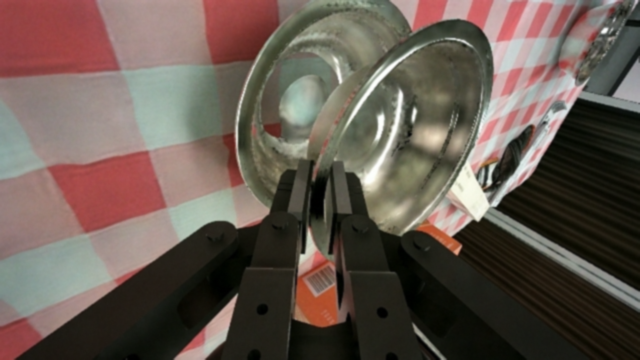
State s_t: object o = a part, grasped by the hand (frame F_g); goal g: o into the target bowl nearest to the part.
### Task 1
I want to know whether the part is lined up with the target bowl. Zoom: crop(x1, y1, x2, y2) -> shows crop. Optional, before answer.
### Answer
crop(140, 0, 490, 350)
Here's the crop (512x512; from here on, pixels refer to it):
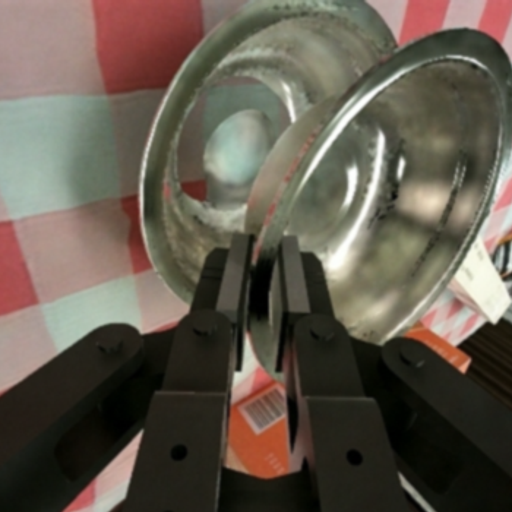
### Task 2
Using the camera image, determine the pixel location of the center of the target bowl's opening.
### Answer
(296, 185)
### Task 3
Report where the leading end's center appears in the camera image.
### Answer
(318, 196)
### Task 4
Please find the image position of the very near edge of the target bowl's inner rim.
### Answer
(178, 119)
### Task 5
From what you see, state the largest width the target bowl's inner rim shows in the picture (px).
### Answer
310 px
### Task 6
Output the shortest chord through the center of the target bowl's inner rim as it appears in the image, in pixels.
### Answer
211 px
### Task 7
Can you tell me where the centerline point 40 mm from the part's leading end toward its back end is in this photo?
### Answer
(392, 236)
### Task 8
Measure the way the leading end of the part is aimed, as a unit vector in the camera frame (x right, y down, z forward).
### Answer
[-0.59, -0.48, 0.65]
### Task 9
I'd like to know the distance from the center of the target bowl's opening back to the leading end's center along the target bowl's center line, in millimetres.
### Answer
1.6 mm
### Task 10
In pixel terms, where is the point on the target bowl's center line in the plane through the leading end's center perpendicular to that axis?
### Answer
(299, 186)
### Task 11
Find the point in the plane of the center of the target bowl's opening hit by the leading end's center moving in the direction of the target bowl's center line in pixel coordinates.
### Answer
(315, 195)
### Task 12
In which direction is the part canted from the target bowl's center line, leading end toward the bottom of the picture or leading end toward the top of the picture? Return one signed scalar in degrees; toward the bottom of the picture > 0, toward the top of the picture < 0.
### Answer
0
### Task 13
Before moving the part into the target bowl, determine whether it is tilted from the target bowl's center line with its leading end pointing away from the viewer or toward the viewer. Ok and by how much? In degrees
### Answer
0 degrees
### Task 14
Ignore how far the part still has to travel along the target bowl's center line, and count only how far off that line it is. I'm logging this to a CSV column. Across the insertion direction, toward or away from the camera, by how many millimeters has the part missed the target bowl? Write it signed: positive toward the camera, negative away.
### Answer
-13.8
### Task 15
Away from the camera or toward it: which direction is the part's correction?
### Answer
Toward the camera.
